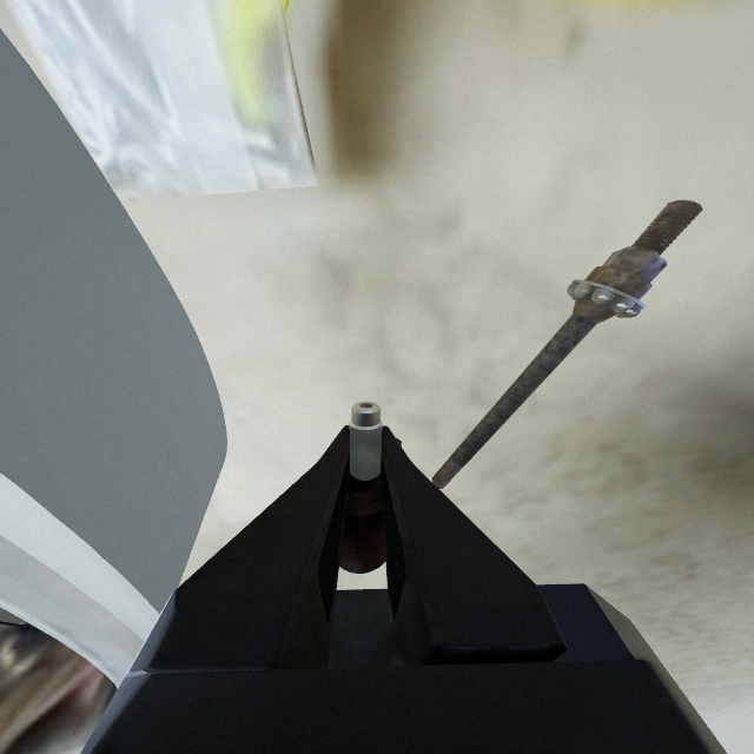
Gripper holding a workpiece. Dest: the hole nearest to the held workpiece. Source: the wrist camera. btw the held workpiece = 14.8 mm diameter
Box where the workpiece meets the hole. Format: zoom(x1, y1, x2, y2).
zoom(280, 350, 430, 500)
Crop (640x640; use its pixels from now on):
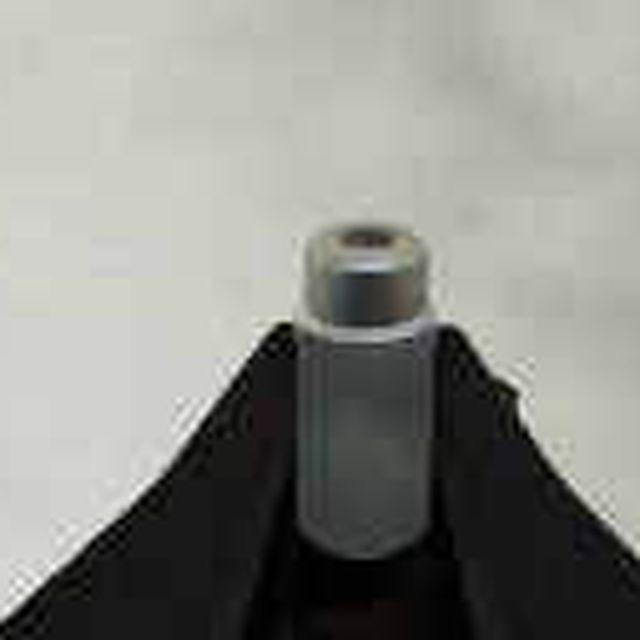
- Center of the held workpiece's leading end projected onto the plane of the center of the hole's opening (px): [363, 541]
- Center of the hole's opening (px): [348, 538]
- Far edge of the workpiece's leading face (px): [363, 488]
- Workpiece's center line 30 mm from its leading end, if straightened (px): [366, 308]
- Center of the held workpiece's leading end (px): [363, 526]
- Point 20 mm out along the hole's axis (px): [348, 403]
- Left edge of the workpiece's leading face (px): [300, 527]
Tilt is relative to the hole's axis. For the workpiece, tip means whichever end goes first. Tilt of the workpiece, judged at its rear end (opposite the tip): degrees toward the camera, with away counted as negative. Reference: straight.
-13°
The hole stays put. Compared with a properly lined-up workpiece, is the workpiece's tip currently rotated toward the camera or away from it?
The tip is rotated 13° toward the camera.
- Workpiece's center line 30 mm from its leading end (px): [365, 274]
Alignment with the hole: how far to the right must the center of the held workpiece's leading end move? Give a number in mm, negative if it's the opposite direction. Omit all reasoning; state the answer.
-2
